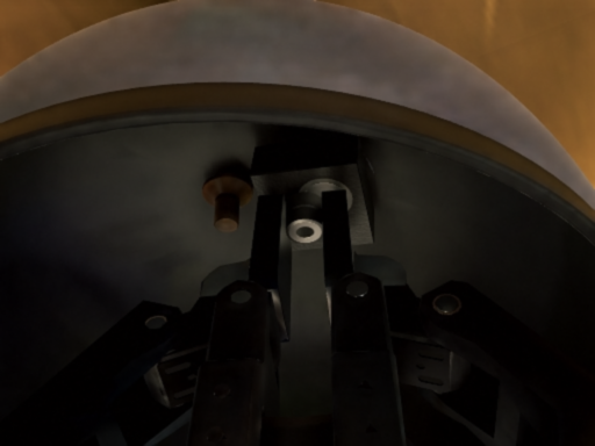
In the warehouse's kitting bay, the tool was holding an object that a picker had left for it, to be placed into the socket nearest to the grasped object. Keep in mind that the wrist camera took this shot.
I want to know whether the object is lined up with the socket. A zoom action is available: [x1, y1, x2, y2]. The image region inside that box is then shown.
[210, 140, 360, 290]
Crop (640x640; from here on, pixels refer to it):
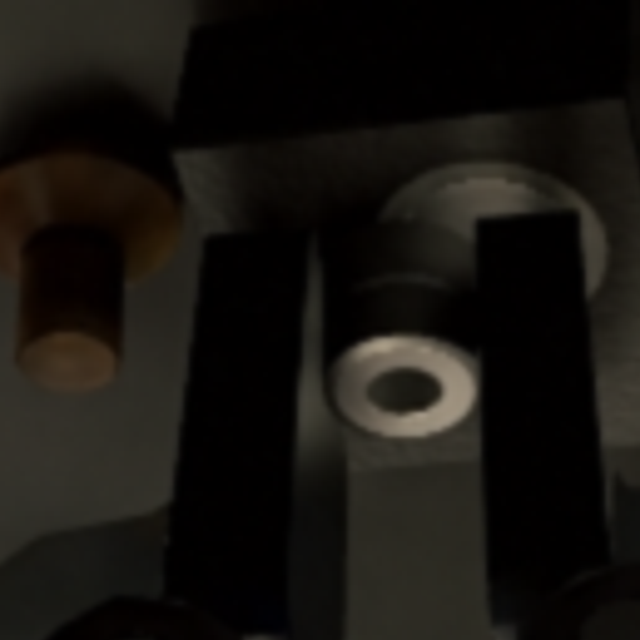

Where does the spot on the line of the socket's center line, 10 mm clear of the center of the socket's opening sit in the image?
[481, 357]

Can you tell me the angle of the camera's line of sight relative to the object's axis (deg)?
48

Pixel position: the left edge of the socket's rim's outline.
[395, 242]

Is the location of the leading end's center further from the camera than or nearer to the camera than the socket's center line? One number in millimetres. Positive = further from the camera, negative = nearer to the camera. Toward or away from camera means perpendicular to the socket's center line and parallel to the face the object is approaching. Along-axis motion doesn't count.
0.6

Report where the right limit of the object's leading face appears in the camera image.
[488, 276]

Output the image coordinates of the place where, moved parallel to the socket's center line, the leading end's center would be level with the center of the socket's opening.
[406, 249]

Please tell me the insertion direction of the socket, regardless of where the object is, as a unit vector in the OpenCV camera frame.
[0.08, -0.70, 0.71]

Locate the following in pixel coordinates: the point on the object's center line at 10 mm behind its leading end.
[405, 390]

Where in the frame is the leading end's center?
[404, 273]

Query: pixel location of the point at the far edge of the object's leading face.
[399, 329]

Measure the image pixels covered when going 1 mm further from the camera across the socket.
11.1

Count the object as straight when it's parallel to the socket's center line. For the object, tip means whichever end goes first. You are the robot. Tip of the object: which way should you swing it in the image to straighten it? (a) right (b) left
a

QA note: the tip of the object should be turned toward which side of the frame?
Right

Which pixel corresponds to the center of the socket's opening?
[489, 250]

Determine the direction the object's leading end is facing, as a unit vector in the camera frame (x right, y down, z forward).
[0.00, -0.76, 0.65]

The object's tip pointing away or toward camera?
toward

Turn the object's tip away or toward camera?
away

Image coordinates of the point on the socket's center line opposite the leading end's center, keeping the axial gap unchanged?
[487, 275]

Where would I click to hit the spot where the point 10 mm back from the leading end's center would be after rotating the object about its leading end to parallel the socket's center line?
[392, 382]
